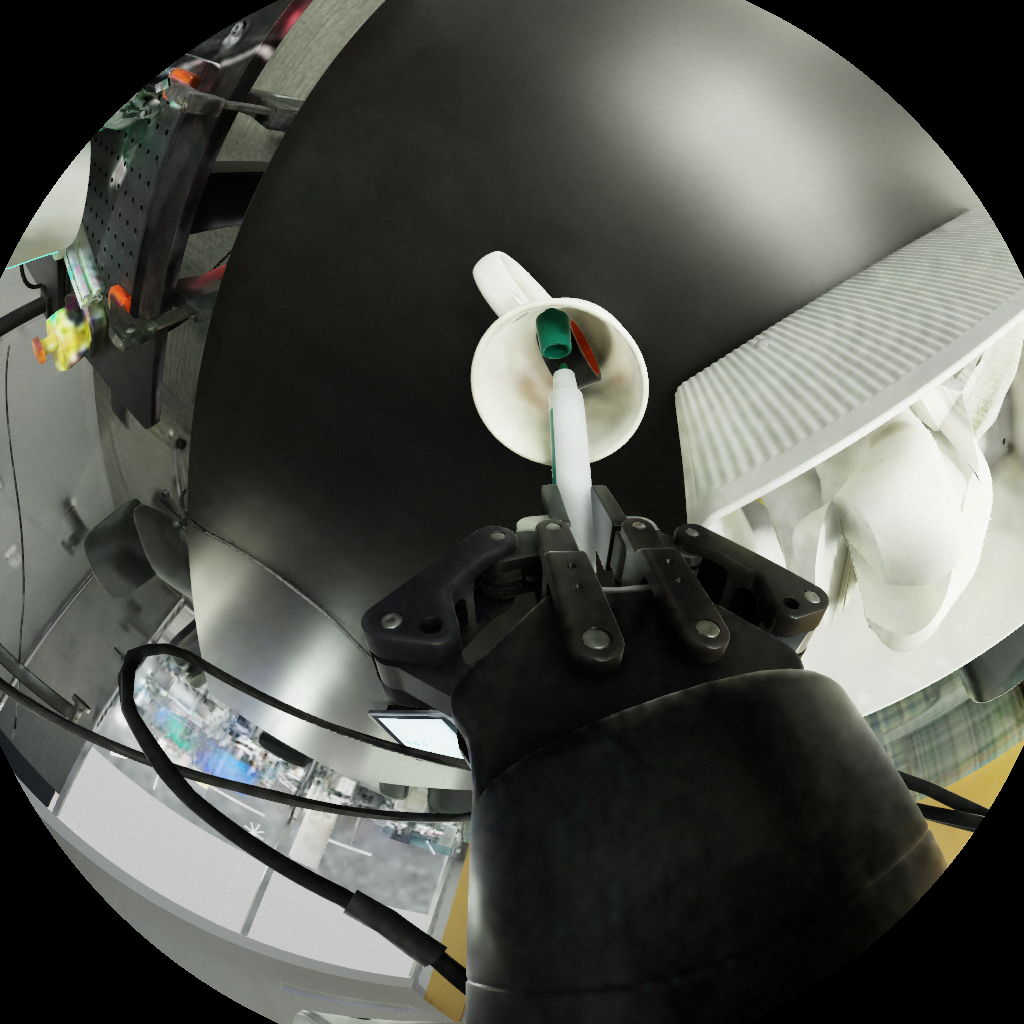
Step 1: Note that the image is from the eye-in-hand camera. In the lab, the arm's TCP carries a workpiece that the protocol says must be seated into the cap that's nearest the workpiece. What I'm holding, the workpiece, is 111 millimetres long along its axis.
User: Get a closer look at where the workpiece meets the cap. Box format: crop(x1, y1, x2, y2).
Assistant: crop(530, 330, 650, 450)
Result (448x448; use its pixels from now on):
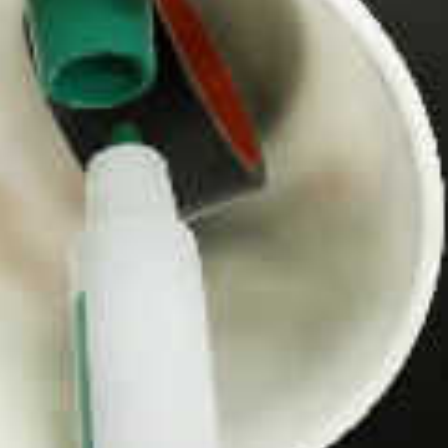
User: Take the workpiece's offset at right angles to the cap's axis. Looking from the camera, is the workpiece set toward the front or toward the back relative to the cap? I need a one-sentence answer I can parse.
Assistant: It is set toward the back.
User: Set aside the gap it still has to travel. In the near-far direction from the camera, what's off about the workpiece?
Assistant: It's too far from the camera.
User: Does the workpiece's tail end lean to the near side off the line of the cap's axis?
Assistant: Yes
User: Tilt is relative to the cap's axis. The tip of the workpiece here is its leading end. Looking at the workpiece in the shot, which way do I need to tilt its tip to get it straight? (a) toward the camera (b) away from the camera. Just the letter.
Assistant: a
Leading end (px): (123, 128)
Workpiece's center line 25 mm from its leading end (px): (135, 270)
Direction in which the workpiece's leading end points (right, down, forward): [0.00, -0.95, 0.30]
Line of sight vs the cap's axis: 56°
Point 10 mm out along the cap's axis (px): (102, 137)
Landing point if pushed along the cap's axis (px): (120, 90)
